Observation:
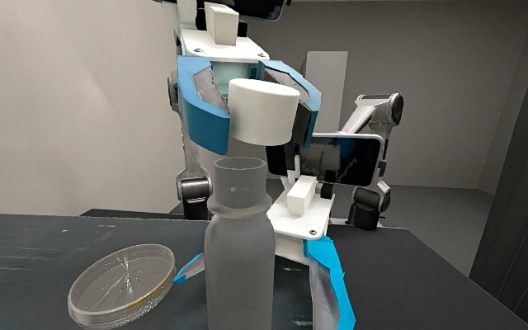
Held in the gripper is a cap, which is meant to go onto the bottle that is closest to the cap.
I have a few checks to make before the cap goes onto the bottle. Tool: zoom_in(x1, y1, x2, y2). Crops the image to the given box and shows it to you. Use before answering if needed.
zoom_in(190, 40, 340, 190)
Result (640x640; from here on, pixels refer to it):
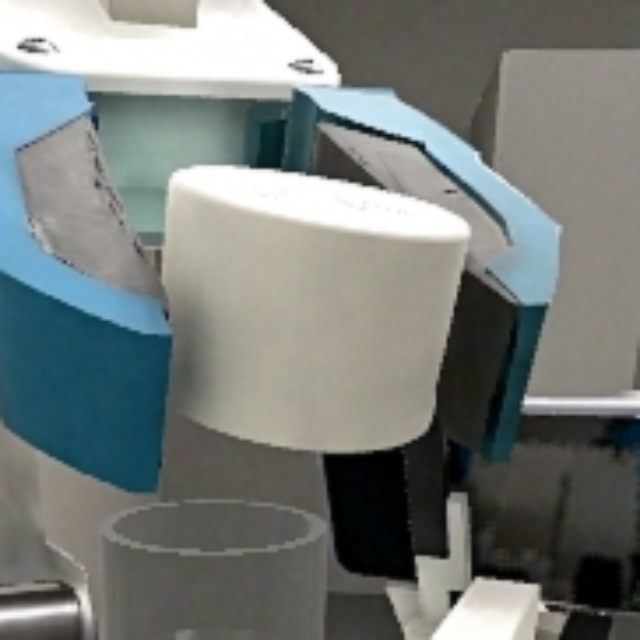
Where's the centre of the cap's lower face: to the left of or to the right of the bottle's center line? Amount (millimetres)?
Right, 11.6 mm
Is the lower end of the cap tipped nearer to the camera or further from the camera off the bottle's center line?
Further
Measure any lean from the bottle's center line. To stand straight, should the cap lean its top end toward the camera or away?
away
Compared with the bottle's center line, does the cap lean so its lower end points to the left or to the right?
Left
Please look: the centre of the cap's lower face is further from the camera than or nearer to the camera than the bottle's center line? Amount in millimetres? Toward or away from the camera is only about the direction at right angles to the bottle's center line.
Unclear from this view: probably between 6.0 mm nearer and 4.0 mm further. A closer look or another angle would help.
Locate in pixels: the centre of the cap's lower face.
(293, 390)
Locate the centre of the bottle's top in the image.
(215, 523)
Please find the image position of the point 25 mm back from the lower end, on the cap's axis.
(320, 211)
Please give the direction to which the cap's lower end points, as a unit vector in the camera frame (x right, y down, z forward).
[-0.16, 0.85, 0.50]
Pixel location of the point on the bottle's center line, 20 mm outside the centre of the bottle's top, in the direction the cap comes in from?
(214, 393)
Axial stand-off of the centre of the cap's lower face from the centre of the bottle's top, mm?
20.9 mm
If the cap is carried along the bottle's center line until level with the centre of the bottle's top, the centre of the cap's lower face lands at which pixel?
(290, 528)
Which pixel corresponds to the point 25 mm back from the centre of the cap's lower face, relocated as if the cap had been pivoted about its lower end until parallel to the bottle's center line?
(297, 208)
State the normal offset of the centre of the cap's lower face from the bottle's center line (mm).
11.8 mm
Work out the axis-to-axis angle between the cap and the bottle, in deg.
17 degrees
